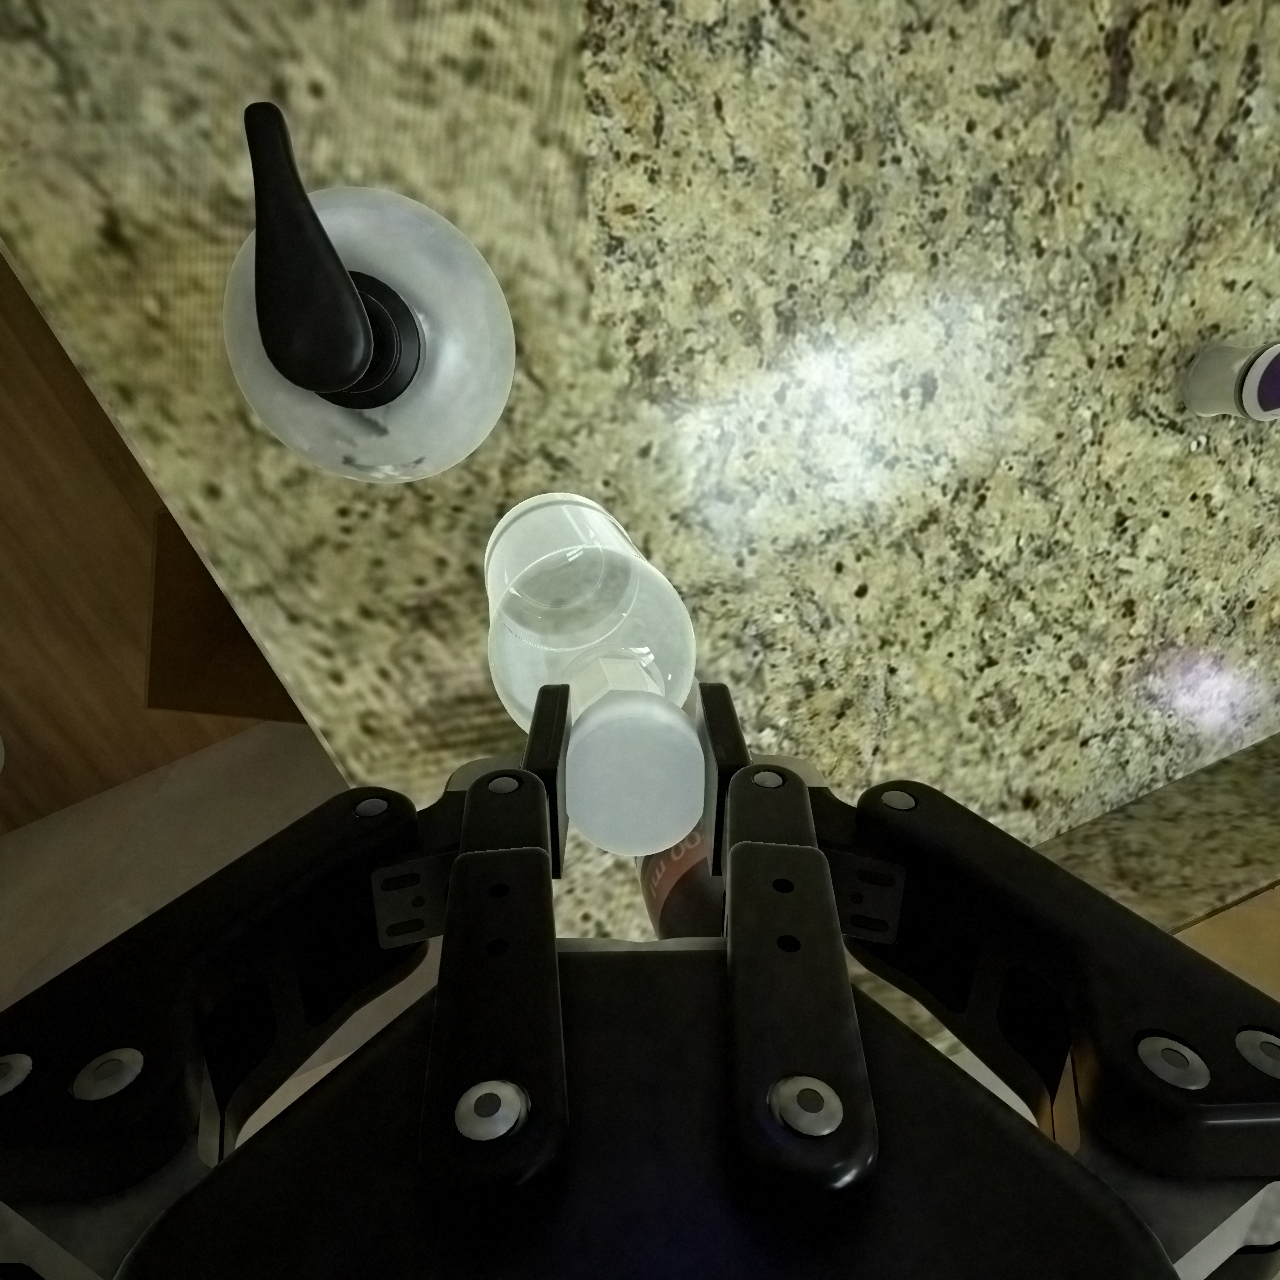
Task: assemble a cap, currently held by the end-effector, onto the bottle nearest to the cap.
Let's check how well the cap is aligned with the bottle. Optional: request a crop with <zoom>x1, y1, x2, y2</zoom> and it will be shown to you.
<zoom>500, 620, 740, 860</zoom>
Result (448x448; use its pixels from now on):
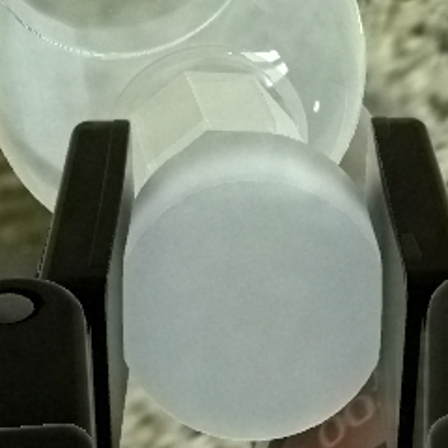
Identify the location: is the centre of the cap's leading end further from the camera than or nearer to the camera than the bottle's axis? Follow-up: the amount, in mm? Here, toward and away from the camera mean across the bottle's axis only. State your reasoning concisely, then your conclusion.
Leading end at (249, 254), bottle at (230, 202)
Gap along the axis ≈ 16.8 mm
Pushed straight on, it lands at (223, 189)
Its miss has a component of 14.5 px nearer to the camera
Scale that way ≈ 7.09 px/mm
Offset = 14.5 / 7.09 = 2.0 mm
=> nearer, 2.0 mm
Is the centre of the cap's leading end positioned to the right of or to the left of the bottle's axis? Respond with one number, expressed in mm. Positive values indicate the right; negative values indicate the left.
-0.2
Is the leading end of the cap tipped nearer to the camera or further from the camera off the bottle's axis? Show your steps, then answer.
If it were straight, the cap would be seen about 31° from end-on
It's seen about 19° from end-on
Its back end leans 31 - 19 = 12° nearer to the camera, so its leading end points further from the camera
=> further
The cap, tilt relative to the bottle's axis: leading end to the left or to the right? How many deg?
right, 6 degrees
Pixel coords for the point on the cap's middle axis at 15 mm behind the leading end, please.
(251, 302)
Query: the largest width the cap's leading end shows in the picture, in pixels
256 px
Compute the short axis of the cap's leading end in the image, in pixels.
243 px
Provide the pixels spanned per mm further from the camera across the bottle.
7.1
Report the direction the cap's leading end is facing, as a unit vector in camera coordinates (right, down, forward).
[-0.03, -0.18, 0.98]
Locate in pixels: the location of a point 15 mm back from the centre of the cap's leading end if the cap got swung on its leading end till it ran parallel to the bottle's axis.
(276, 325)
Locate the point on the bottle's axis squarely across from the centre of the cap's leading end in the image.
(256, 268)
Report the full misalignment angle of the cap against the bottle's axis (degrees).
14 degrees
